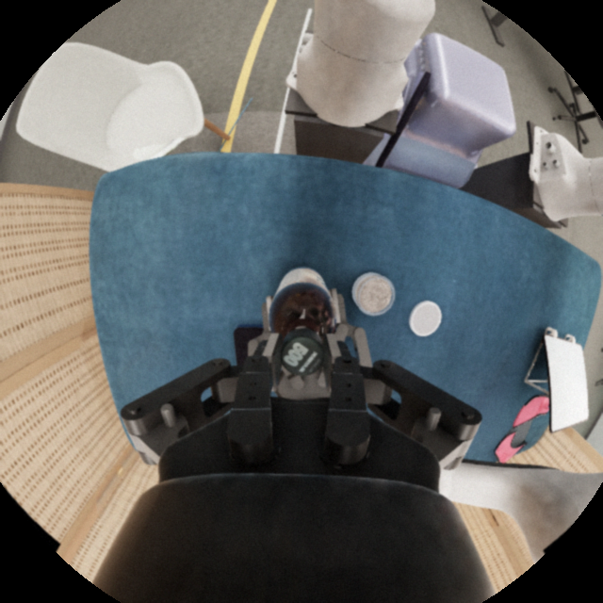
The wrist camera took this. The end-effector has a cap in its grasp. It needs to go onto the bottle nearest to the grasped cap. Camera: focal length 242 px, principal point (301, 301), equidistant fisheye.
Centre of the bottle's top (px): (302, 341)
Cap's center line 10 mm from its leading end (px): (302, 353)
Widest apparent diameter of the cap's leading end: 41 px
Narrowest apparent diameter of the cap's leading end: 37 px
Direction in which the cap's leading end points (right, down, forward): [0.02, -0.23, 0.97]
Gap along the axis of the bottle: 11 mm
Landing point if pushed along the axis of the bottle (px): (302, 340)
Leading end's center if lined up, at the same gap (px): (302, 348)
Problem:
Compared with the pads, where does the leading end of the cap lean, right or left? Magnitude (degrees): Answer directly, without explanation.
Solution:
0 degrees
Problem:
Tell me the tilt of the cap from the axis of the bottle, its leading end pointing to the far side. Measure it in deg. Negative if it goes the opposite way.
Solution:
1
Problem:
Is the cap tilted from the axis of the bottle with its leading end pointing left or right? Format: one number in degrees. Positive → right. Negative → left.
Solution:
1
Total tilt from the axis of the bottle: 1 degree
